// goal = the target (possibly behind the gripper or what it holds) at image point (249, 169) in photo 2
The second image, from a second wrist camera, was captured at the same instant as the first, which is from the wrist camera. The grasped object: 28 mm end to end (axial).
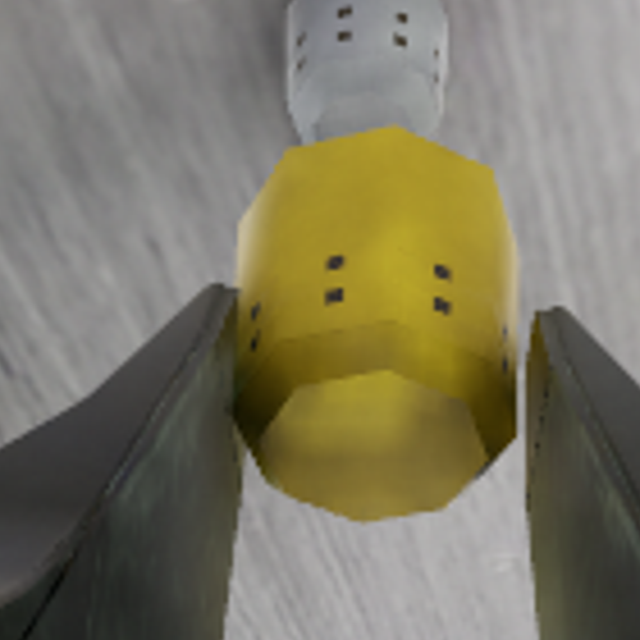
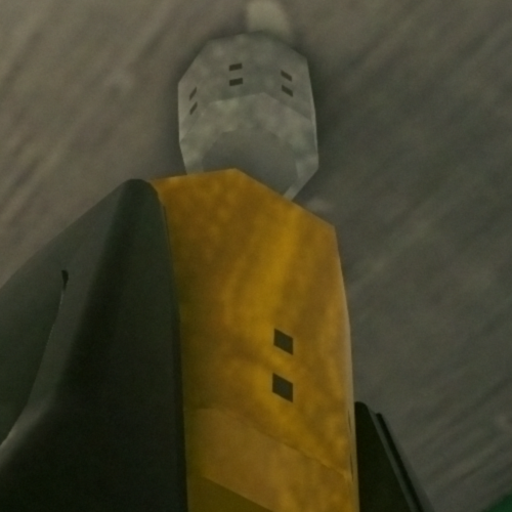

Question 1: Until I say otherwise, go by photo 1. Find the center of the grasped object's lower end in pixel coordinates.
x=379, y=234

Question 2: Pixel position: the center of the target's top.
x=363, y=132

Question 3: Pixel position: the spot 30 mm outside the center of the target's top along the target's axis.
x=357, y=340

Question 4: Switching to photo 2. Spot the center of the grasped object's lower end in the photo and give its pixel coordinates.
x=206, y=284

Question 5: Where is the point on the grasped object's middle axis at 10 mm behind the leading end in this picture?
x=198, y=362

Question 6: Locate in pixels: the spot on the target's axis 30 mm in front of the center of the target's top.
x=257, y=350

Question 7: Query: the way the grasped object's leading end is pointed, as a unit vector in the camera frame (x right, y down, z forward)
[0.13, -0.54, 0.83]

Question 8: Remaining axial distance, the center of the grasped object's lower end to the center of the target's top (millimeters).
20 mm

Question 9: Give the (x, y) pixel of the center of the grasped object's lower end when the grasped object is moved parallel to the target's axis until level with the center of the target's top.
x=210, y=177

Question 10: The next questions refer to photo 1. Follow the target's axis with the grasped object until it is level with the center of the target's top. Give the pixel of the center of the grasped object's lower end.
x=382, y=102

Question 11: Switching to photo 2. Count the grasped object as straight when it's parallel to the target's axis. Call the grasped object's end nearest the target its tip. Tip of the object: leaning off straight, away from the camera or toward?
Toward

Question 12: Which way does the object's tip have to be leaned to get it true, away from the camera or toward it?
Away

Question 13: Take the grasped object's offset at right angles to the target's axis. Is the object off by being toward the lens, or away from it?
Away from the lens, 1 mm.

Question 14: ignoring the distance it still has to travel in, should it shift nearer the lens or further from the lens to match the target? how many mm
nearer the lens, 1 mm

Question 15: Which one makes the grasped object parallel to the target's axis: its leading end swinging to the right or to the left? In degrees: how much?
3 deg left

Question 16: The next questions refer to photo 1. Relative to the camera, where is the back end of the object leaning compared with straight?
Toward the camera

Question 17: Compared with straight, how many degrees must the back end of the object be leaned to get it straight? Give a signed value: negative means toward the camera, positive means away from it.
+4°
